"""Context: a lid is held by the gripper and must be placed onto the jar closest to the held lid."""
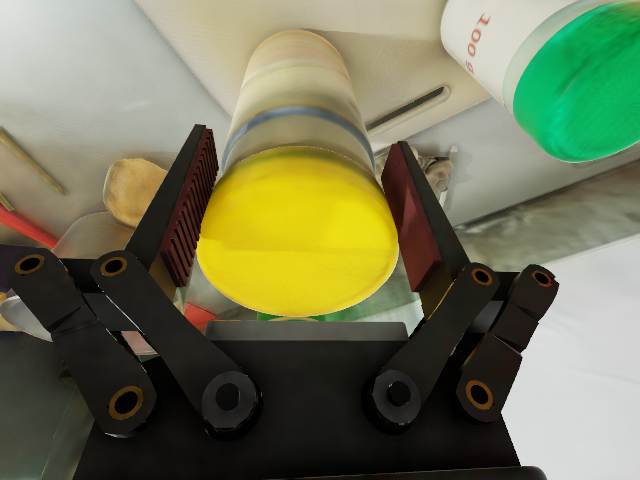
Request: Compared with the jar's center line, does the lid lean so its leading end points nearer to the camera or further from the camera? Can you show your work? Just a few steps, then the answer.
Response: Leading end at [299, 227]
20 mm back along its center line: [299, 255]
If it were straight, that would be at [300, 257]
The difference has a component of 1.3 px nearer to the camera
At about 1.31 px/mm, that's 1.3 / 1.31 = 1.0 mm
Its tail end leans asin(1.0 / 20) = 3° that way, so its leading end points further from the camera
So: further
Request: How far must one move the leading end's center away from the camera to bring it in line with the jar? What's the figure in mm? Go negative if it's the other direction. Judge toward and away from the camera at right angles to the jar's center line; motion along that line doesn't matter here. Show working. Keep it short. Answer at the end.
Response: Leading end at [299, 227], jar at [300, 213]
Gap along the axis ≈ 9.0 mm
Pushed straight on, it lands at [299, 215]
Its miss has a component of 1.6 px further from the camera
Scale that way ≈ 1.35 px/mm
Offset = 1.6 / 1.35 = 1.2 mm
So: -1.2
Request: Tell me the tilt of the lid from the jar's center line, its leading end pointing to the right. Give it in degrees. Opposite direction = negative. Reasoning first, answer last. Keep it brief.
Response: Leading end at [299, 227]
20 mm back along its center line: [299, 255]
If it were straight, that would be at [300, 257]
The difference has a component of 0.5 px to the left
At about 2.1 px/mm, that's 0.5 / 2.1 = 0.2 mm
Its tail end leans asin(0.2 / 20) = 1° that way, so its leading end points to the right
So: 1
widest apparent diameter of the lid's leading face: 181 px
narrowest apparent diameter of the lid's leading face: 135 px
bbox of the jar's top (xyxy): [217, 141, 380, 262]
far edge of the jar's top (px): [301, 262]
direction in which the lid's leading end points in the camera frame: [-0.05, -0.71, 0.70]
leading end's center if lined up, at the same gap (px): [300, 225]
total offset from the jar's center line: 1.3 mm
